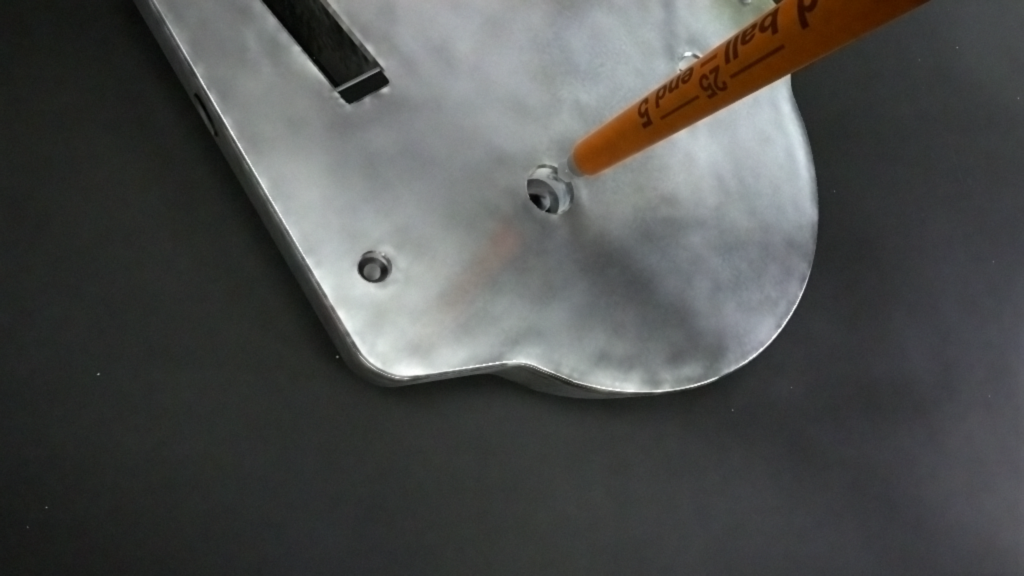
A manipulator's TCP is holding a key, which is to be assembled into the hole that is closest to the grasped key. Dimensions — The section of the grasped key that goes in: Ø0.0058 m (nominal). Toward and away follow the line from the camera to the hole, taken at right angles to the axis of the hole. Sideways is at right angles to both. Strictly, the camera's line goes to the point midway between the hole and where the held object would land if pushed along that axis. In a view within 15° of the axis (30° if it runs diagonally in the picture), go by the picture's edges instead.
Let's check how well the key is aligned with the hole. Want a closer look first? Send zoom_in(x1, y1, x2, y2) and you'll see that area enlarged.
zoom_in(470, 40, 650, 220)
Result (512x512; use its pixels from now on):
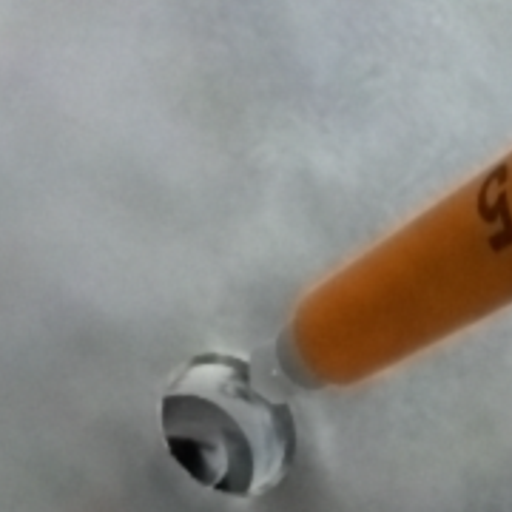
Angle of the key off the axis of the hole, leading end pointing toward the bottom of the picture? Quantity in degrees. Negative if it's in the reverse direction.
-6
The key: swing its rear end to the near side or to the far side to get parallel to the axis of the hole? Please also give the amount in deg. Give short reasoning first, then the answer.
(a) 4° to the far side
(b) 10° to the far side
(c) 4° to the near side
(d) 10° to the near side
Leading end at (270, 376)
20 mm back along its center line: (402, 297)
If it were straight, that would be at (412, 244)
The difference has a component of 37.5 px to the near side
At about 10.93 px/mm, that's 37.5 / 10.93 = 3.4 mm
Its rear end leans asin(3.4 / 20) = 10° that way, so its leading end points to the far side
Answer: b
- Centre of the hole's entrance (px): (227, 424)
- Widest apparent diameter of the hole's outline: 140 px
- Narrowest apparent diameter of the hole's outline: 113 px
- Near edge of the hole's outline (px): (185, 464)
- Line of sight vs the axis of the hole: 37°
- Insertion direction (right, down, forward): [-0.39, 0.24, 0.89]
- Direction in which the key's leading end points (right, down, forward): [-0.34, 0.05, 0.94]
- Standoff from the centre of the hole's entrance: 7.8 mm
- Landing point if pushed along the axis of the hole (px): (226, 416)
